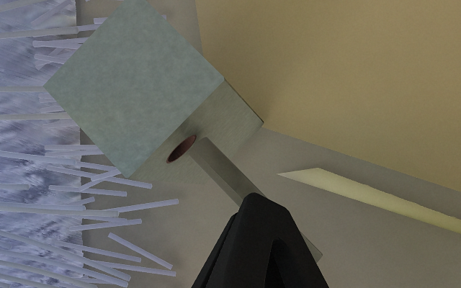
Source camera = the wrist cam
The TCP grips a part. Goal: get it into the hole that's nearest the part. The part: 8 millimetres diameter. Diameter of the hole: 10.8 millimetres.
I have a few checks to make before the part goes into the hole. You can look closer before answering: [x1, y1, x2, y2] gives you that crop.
[140, 90, 260, 210]
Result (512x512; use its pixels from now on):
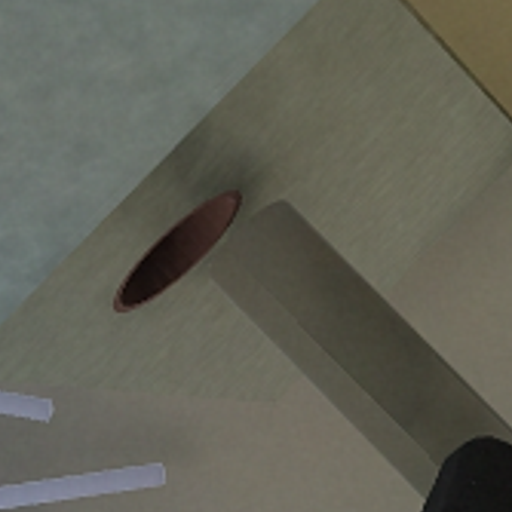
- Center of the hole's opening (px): (178, 252)
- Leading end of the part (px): (245, 236)
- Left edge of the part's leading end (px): (206, 275)
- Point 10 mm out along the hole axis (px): (272, 351)
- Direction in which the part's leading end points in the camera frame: [-0.70, -0.70, 0.18]
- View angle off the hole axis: 75 degrees
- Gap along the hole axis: 2.0 mm
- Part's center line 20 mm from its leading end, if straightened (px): (436, 435)
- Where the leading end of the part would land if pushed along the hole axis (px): (227, 217)
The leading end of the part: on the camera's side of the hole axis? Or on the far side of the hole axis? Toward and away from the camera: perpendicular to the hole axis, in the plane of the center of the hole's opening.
Far side
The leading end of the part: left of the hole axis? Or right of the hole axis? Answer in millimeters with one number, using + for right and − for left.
4.3
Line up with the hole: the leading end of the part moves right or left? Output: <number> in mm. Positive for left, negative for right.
4.3
